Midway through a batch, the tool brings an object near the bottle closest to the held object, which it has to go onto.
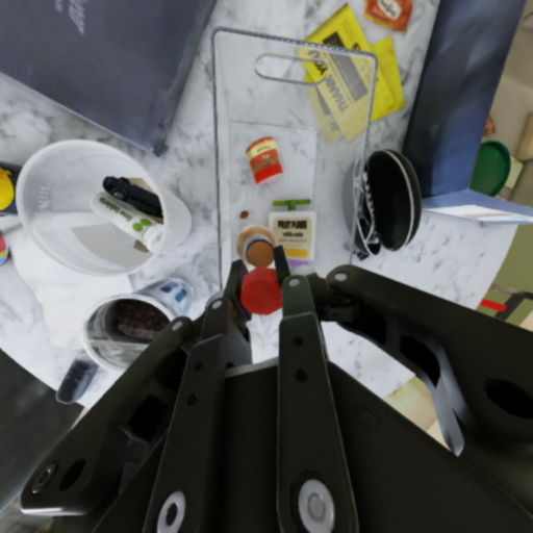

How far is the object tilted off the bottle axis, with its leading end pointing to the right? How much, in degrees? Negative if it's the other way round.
7
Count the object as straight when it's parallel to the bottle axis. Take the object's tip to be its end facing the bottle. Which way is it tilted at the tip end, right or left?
right
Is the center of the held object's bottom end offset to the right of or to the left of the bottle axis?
left
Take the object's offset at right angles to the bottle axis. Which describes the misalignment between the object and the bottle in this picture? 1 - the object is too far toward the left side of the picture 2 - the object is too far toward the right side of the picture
1
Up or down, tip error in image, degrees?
Up 14°
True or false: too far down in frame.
True
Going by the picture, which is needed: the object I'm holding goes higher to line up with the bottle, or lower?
higher
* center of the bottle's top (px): (261, 255)
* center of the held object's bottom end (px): (263, 284)
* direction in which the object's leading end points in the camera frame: [0.01, -0.44, 0.90]
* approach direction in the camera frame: [-0.13, -0.22, 0.97]
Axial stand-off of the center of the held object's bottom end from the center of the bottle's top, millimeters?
Hard to tell when looking along the axis: probably 30 to 44 mm. A look from the side would help.
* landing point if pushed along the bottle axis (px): (258, 270)
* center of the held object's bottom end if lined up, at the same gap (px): (267, 265)
